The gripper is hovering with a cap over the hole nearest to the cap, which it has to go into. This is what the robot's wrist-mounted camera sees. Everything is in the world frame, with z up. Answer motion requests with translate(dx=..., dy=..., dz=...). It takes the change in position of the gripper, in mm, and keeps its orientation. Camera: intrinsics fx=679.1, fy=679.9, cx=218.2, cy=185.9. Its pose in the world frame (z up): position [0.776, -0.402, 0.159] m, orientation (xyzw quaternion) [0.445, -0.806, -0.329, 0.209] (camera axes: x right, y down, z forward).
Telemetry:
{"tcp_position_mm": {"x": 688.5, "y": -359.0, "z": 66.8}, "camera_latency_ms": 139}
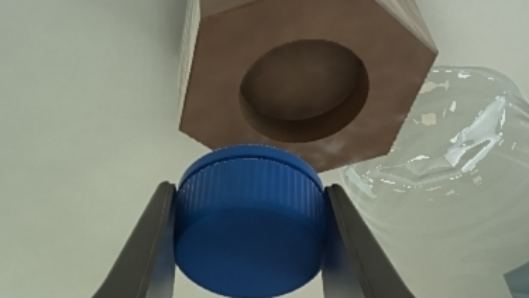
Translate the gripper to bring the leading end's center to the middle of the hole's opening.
translate(dx=-7.9, dy=-13.2, dz=-33.4)
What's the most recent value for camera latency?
139 ms
